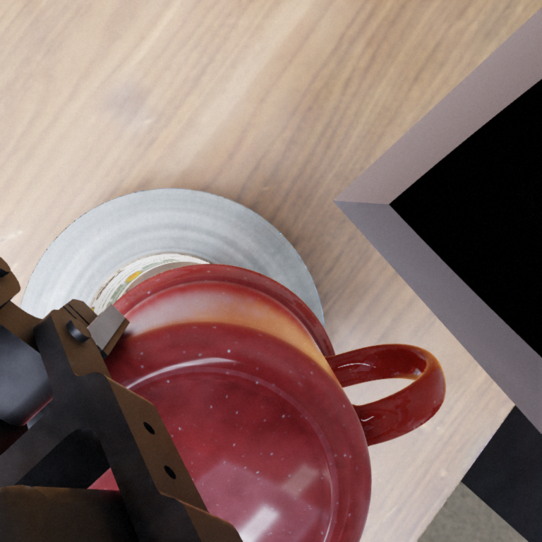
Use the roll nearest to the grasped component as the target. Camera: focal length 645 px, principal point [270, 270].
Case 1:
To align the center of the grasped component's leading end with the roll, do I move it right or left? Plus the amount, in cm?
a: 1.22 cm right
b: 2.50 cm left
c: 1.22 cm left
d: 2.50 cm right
b
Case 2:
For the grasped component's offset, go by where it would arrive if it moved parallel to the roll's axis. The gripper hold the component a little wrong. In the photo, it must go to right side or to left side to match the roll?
Left side
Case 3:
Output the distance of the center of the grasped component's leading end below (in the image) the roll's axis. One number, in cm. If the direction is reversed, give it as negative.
1.54
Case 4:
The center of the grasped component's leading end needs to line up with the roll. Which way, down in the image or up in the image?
up
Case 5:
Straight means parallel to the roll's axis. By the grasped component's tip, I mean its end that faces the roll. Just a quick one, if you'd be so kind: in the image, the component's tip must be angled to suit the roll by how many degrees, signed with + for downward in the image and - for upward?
+10°
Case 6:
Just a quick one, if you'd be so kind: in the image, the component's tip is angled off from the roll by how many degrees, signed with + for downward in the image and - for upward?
-10°
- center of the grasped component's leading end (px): [210, 393]
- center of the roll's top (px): [168, 339]
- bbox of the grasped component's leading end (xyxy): [78, 263, 339, 516]
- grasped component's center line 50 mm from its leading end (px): [207, 449]
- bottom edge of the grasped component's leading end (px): [210, 516]
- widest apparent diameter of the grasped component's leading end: 263 px
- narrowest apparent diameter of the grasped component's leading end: 252 px
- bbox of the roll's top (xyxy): [15, 188, 319, 493]
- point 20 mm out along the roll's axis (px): [161, 342]
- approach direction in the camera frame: [0.00, 0.06, 1.00]
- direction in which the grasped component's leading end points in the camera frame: [-0.07, -0.12, 0.99]
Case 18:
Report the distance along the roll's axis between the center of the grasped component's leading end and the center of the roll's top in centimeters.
Hard to tell from nearly end-on: about 5.70 to 8.80 cm. A look from the side would settle it.
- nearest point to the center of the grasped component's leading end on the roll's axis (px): [139, 348]
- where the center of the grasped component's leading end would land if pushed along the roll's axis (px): [223, 374]
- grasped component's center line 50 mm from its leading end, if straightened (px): [194, 417]
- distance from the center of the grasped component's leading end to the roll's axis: 2.93 cm
